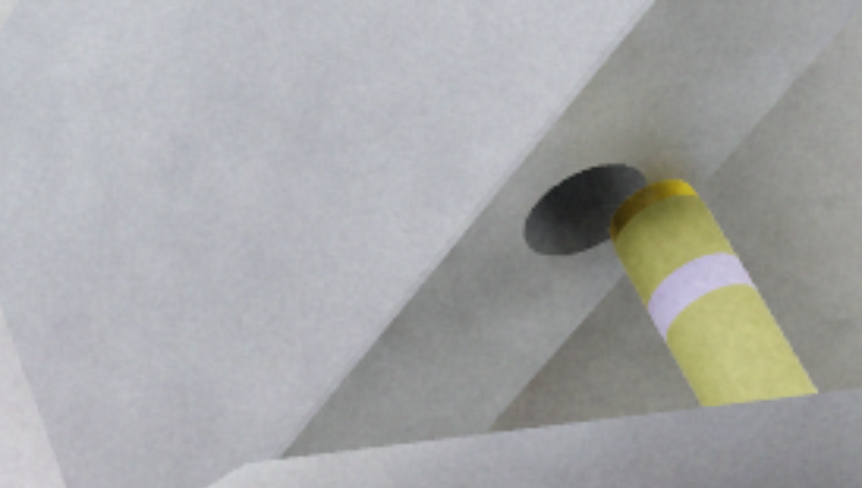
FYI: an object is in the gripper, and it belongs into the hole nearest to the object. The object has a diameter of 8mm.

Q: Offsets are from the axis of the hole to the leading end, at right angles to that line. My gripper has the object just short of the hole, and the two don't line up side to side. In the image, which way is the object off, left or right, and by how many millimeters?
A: Right, 4.4 mm
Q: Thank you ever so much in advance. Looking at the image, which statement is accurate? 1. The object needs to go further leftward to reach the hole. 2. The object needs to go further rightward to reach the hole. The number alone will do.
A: 1
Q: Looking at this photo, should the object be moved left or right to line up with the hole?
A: It should be moved left.
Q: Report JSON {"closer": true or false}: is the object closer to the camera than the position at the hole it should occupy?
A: {"closer": false}
